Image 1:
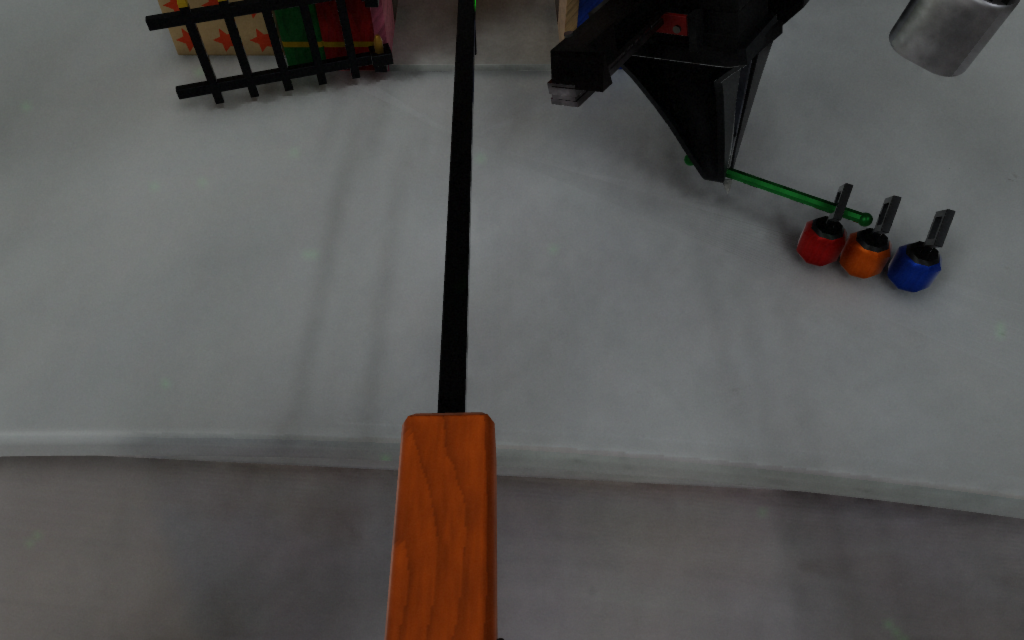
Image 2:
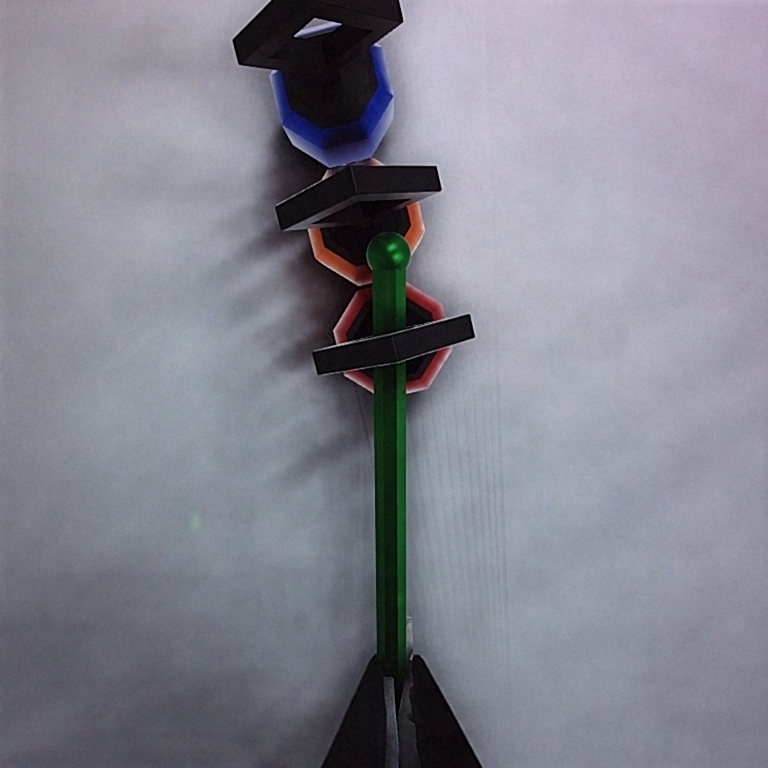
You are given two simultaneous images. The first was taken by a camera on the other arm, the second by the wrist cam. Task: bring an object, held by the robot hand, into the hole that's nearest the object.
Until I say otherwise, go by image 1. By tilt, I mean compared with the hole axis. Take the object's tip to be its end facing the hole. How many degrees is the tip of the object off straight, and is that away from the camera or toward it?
13°, toward the camera

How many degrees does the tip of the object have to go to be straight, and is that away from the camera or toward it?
13°, away from the camera

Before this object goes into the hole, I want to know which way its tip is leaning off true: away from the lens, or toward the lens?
Toward the lens

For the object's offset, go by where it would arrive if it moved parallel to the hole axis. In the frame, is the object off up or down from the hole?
down

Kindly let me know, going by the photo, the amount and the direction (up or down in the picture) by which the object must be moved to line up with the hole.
Up, 3.8 mm

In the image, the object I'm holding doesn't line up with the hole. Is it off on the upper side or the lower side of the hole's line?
lower

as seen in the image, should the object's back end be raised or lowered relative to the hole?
it should be lowered.
